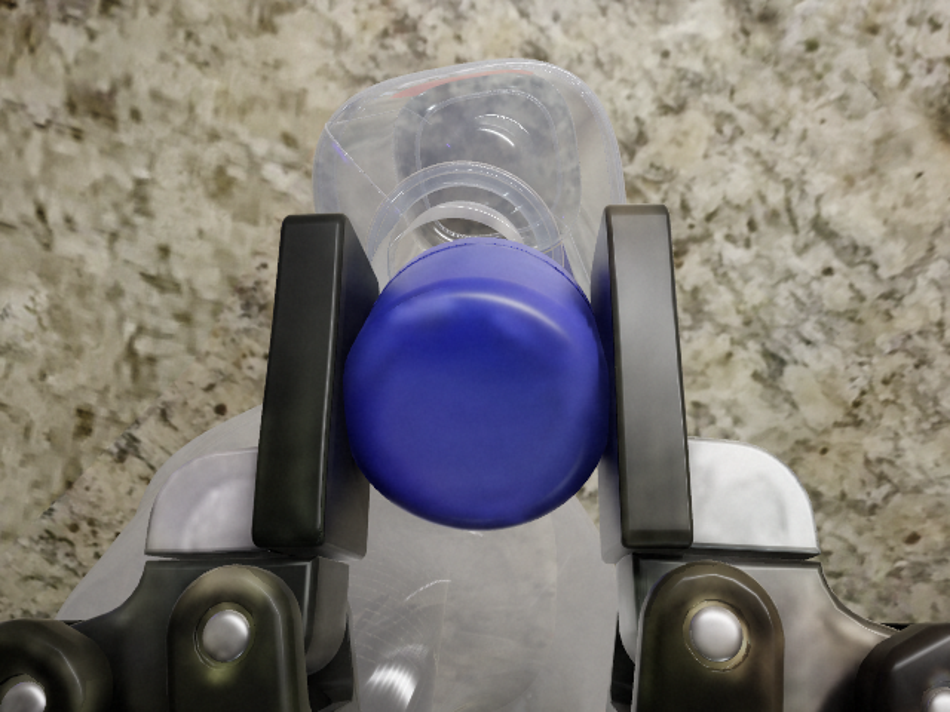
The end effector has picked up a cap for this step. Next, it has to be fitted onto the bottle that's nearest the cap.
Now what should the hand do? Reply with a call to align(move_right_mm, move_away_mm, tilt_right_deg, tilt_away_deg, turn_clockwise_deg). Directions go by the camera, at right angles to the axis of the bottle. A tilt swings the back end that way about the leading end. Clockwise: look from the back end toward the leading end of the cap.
align(-5.2, -4.9, 0, -1, 0)
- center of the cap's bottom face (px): (482, 351)
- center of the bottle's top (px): (455, 294)
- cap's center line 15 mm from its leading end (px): (476, 396)
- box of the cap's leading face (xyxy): [367, 236, 599, 454]
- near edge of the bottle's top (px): (469, 204)
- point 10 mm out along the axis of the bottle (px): (449, 314)
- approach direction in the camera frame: [0.04, -0.34, 0.94]
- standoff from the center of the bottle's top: 0.008 m
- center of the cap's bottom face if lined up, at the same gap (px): (450, 310)
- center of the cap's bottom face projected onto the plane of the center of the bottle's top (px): (484, 333)
